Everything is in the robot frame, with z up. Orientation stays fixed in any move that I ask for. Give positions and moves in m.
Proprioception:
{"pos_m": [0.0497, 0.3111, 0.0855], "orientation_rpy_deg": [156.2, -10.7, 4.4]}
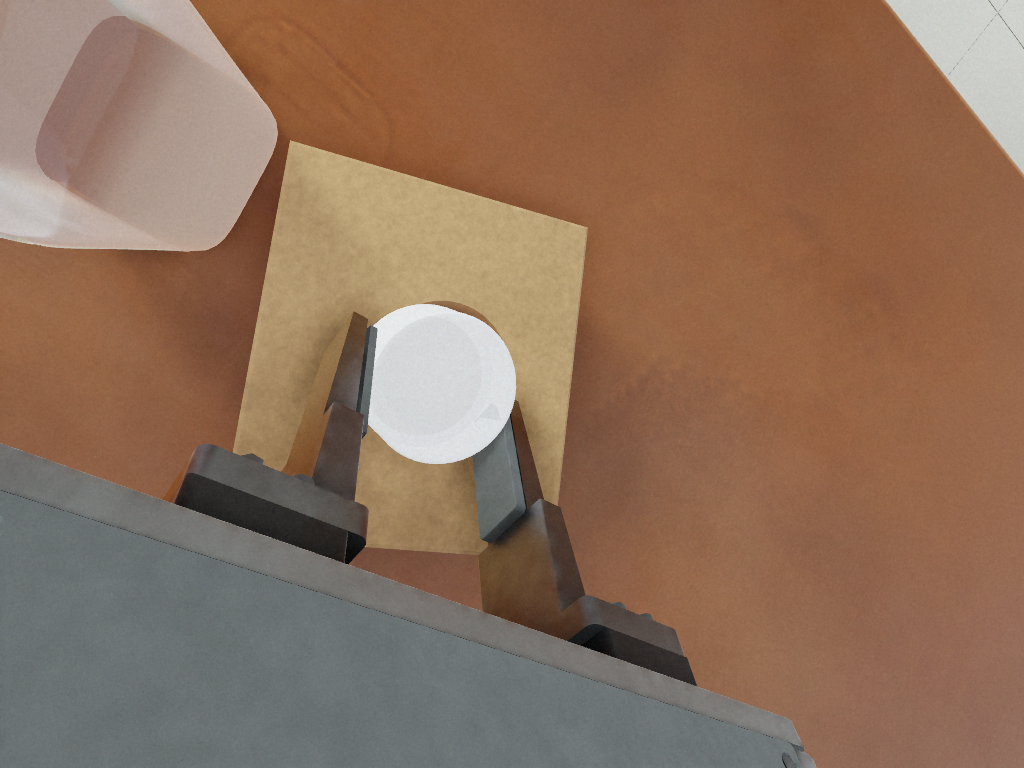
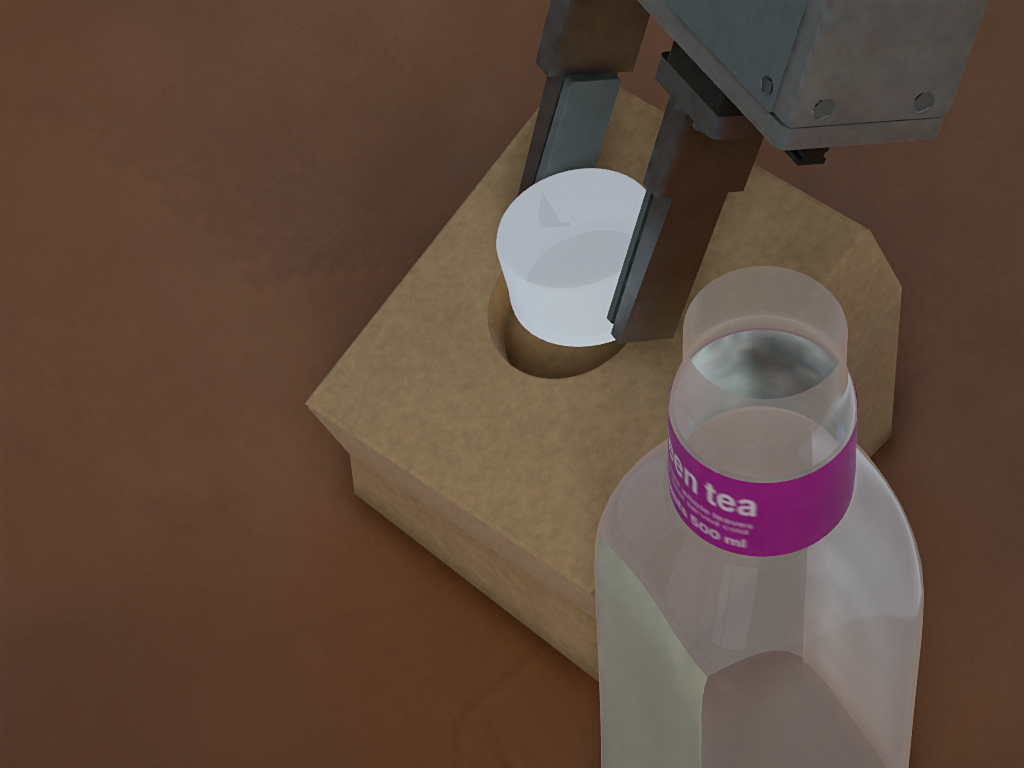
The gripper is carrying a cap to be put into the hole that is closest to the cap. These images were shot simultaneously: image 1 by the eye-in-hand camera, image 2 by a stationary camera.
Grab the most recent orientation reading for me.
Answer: [156.2, -10.7, 4.4]
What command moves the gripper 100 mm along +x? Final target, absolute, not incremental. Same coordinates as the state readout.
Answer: [0.1497, 0.3111, 0.0855]
